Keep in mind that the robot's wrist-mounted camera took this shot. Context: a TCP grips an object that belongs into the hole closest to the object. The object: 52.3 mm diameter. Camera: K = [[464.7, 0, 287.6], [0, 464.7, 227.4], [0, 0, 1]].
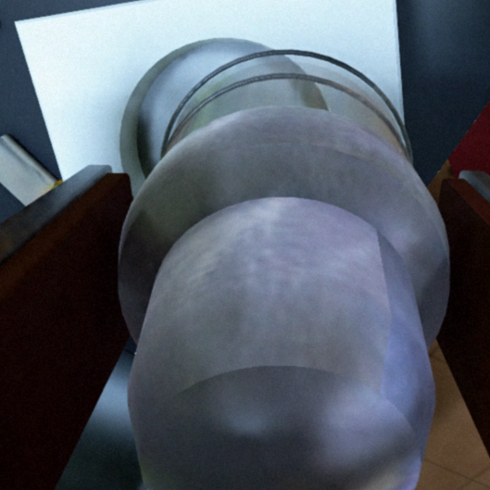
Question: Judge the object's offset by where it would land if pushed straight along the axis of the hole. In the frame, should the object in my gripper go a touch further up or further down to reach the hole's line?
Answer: up
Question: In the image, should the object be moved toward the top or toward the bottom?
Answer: Top
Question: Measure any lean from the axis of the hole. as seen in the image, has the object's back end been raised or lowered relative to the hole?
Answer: it's been lowered.
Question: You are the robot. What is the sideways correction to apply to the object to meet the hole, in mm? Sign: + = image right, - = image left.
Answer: -14.2 mm
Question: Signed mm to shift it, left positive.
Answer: 14.2 mm
